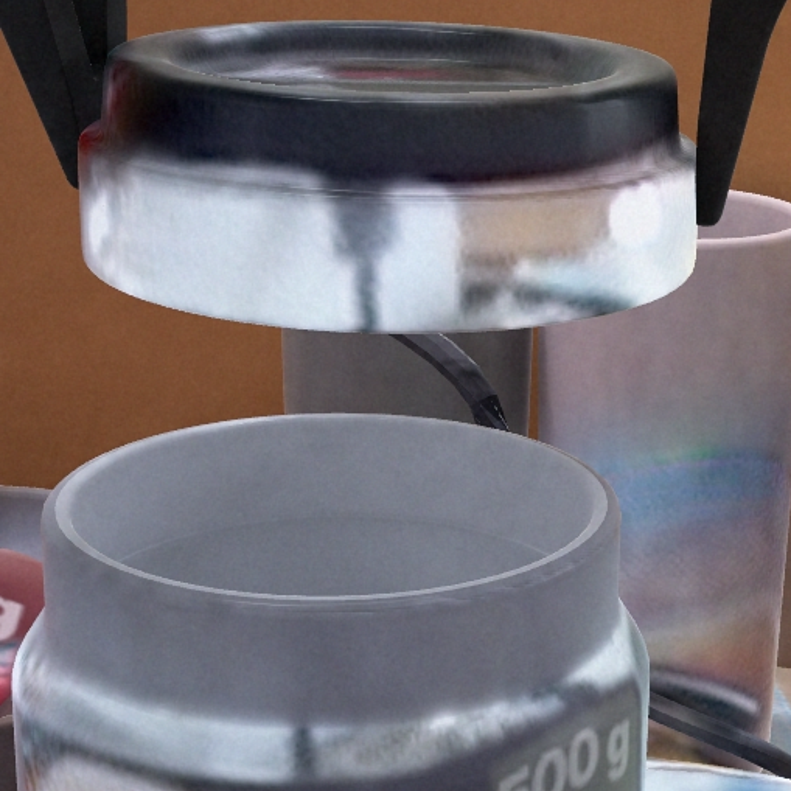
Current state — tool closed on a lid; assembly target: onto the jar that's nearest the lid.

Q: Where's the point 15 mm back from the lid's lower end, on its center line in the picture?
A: (393, 148)
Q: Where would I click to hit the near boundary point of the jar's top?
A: (331, 606)
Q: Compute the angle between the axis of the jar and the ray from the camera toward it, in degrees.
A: 70
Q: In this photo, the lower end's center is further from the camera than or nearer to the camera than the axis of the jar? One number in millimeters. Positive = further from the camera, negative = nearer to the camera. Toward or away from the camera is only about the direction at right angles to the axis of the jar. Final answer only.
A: +7.3
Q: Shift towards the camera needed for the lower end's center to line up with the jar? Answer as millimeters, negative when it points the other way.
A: +7.3
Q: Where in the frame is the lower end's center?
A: (392, 254)
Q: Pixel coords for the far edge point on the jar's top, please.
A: (338, 410)
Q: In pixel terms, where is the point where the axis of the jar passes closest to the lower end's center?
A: (334, 266)
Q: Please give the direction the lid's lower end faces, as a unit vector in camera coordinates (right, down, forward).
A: [-0.04, 0.95, 0.30]
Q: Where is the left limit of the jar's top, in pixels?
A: (42, 497)
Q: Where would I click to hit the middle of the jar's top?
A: (335, 495)
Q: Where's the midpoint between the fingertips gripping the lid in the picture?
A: (398, 194)
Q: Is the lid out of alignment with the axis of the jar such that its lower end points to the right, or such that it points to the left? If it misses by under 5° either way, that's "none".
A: none
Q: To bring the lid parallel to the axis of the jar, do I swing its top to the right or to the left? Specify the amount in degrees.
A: 0°
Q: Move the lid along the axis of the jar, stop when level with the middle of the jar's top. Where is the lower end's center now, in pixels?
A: (392, 478)
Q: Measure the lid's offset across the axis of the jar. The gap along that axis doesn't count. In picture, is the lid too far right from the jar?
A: Yes
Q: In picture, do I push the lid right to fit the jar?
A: No
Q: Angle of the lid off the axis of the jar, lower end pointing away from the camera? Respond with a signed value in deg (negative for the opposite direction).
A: 0
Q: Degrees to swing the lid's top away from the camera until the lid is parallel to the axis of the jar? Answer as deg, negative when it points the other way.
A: 0
